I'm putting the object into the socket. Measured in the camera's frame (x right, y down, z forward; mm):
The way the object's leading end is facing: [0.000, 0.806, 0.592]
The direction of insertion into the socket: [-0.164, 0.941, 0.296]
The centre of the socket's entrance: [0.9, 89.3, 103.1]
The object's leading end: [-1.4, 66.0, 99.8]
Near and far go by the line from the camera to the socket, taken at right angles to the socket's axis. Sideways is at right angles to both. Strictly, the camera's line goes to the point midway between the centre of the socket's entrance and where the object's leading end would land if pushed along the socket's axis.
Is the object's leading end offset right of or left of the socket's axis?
Left
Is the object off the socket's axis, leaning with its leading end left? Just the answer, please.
No
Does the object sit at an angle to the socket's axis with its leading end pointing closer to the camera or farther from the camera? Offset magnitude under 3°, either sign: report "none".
Farther
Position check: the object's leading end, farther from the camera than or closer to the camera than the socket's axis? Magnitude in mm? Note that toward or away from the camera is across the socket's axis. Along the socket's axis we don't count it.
2 mm farther
